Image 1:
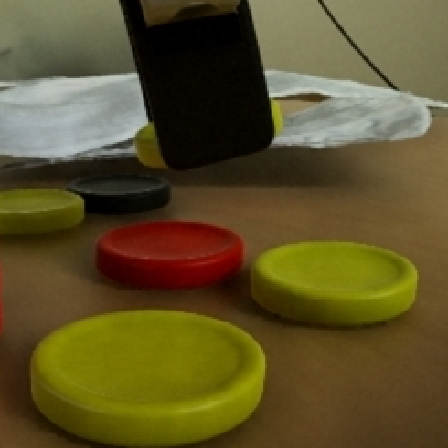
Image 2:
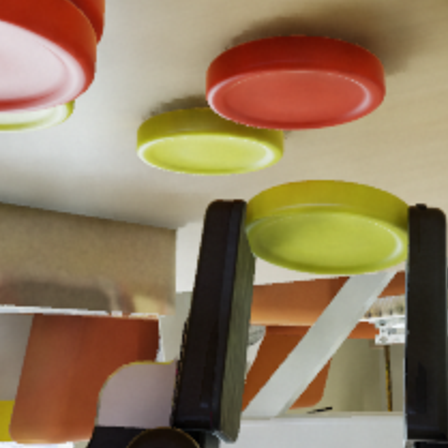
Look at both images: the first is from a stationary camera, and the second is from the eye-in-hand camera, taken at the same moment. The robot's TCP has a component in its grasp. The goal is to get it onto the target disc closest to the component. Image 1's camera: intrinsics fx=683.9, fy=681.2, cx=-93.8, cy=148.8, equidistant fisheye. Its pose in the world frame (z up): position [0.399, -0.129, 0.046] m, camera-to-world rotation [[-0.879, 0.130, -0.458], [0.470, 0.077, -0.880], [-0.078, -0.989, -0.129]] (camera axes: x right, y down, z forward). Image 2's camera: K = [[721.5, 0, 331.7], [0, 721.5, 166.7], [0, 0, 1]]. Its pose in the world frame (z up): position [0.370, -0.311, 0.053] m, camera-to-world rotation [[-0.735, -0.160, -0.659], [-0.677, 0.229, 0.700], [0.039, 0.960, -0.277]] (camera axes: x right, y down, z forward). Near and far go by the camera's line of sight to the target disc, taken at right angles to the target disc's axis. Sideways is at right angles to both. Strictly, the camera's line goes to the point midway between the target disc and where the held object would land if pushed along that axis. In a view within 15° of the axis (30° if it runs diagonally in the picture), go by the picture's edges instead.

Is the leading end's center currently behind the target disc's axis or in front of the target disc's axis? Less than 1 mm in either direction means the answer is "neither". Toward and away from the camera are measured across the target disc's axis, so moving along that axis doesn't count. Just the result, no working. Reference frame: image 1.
Behind

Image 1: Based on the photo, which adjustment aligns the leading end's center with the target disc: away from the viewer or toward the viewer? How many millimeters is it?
Toward, 6 mm

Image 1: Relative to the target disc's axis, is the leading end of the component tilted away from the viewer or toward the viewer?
Away

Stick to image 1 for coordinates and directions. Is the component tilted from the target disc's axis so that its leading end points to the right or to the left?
Right

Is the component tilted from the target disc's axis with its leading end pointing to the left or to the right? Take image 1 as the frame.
Right

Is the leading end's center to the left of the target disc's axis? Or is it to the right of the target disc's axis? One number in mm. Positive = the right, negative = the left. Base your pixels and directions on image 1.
9

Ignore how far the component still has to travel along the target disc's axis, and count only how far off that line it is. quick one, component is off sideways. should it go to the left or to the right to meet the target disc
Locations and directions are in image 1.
to the left
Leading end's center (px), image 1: (210, 143)
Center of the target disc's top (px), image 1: (169, 238)
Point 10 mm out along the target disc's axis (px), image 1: (169, 191)
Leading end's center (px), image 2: (329, 217)
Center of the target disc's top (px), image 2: (296, 102)
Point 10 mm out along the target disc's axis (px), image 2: (298, 156)
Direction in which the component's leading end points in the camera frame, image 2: [0.04, -0.88, 0.47]
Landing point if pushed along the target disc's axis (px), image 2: (326, 119)
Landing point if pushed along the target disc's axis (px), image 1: (210, 231)

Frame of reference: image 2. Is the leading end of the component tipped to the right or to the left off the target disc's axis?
Right

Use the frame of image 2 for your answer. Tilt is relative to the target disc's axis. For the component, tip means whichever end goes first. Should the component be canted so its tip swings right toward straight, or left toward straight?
Left
